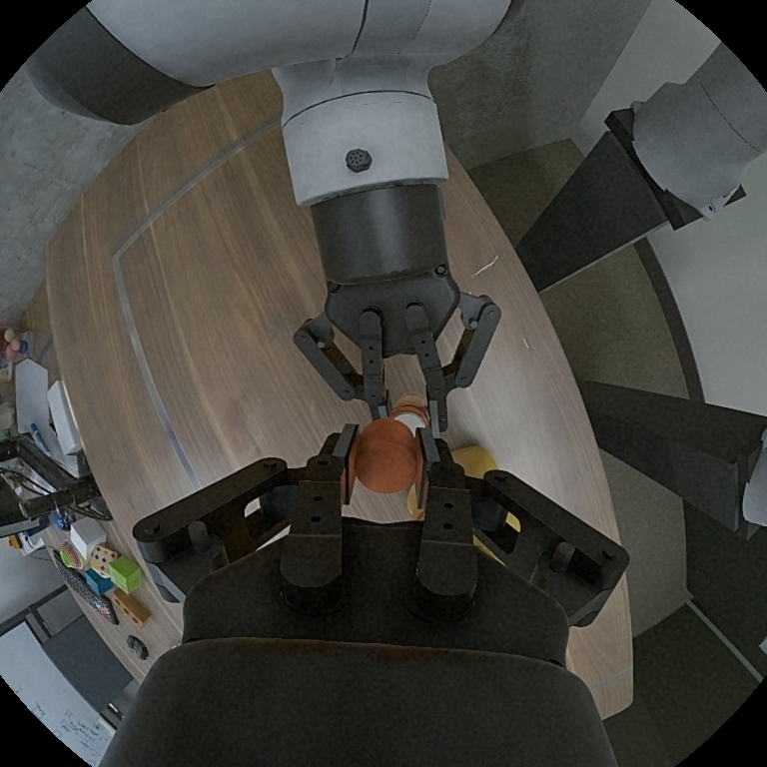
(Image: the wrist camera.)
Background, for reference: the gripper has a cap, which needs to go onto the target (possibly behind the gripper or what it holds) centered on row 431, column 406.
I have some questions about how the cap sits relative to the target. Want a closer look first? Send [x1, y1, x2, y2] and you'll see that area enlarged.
[340, 380, 460, 500]
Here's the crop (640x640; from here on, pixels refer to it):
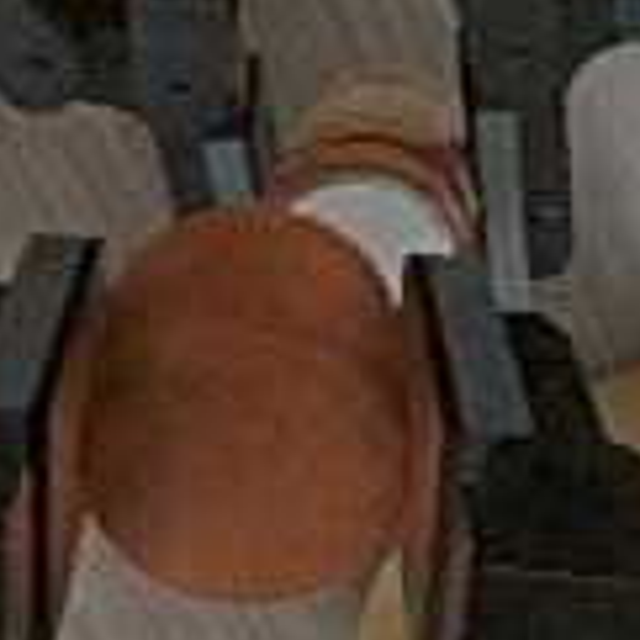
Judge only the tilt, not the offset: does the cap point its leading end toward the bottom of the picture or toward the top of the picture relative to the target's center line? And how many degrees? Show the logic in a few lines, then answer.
Leading end at (251, 342)
20 mm back along its center line: (246, 445)
If it were straight, that would be at (220, 406)
The difference has a component of 39.7 px toward the bottom of the picture
At about 11.57 px/mm, that's 39.7 / 11.57 = 3.4 mm
Its back end leans asin(3.4 / 20) = 10° that way, so its leading end points toward the top of the picture
Answer: 10° up
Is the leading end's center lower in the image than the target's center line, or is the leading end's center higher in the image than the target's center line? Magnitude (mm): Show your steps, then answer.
Leading end at (251, 342), target at (355, 274)
Gap along the axis ≈ 37.3 mm
Pushed straight on, it lands at (291, 255)
Its miss has a component of 17.7 px toward the top of the picture
Scale that way ≈ 8.63 px/mm
Offset = 17.7 / 8.63 = 2.1 mm
Answer: 2.1 mm higher
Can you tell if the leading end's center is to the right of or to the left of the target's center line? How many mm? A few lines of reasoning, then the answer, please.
Leading end at (251, 342), target at (355, 274)
Gap along the axis ≈ 37.3 mm
Pushed straight on, it lands at (291, 255)
Its miss has a component of 63.6 px to the left
Scale that way ≈ 8.85 px/mm
Offset = 63.6 / 8.85 = 7.2 mm
Answer: 7.2 mm left
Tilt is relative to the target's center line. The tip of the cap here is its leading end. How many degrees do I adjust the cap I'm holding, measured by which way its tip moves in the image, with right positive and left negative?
6°
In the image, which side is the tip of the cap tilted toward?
Left
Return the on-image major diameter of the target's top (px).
200
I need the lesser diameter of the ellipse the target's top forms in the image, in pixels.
193
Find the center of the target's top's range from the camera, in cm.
19.9 cm
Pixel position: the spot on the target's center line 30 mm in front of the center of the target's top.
(334, 344)
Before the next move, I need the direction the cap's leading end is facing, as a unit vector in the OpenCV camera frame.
[0.03, -0.26, 0.97]
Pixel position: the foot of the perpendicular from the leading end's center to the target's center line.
(328, 366)
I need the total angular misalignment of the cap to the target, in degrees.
12
